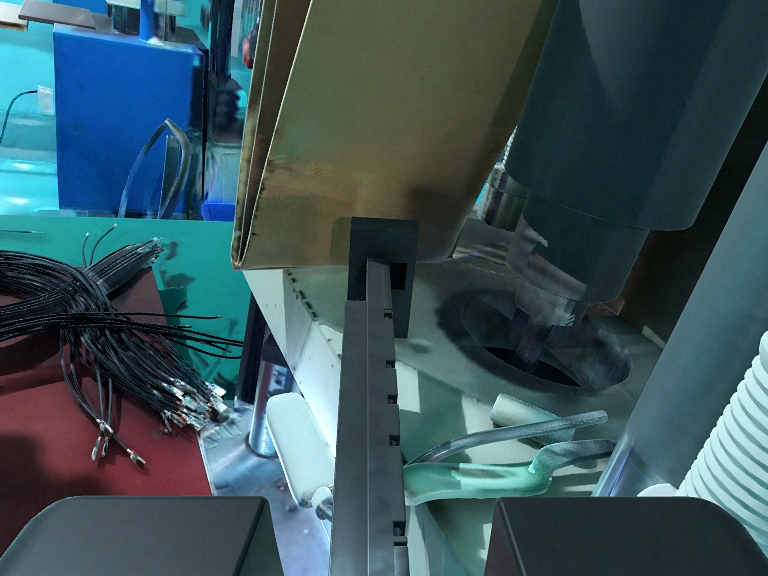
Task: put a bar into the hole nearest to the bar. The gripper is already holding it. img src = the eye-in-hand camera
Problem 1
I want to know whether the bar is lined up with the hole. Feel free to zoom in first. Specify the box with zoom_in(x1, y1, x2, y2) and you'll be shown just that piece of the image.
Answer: zoom_in(310, 220, 410, 320)
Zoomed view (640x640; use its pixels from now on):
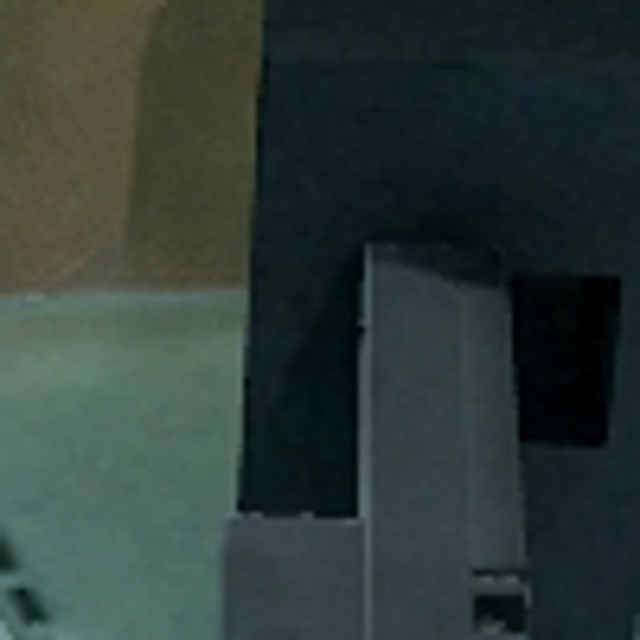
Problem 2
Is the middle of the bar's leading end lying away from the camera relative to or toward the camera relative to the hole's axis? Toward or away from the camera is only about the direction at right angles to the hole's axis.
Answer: toward
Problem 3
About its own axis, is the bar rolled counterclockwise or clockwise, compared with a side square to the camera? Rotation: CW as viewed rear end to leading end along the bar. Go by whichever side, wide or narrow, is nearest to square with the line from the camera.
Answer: clockwise
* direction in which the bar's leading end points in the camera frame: [-0.02, -0.52, 0.86]
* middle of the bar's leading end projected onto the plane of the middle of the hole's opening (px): (431, 289)
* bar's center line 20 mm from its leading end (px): (435, 437)
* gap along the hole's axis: 4.7 mm
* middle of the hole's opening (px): (530, 359)
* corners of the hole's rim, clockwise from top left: (451, 267), (623, 277), (606, 448), (438, 438)
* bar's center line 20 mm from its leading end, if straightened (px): (434, 423)
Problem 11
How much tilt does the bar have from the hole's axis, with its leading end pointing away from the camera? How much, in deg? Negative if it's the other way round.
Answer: -4
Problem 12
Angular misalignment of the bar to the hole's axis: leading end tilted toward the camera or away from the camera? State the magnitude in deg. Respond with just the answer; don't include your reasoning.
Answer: 4° toward
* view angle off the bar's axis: 29°
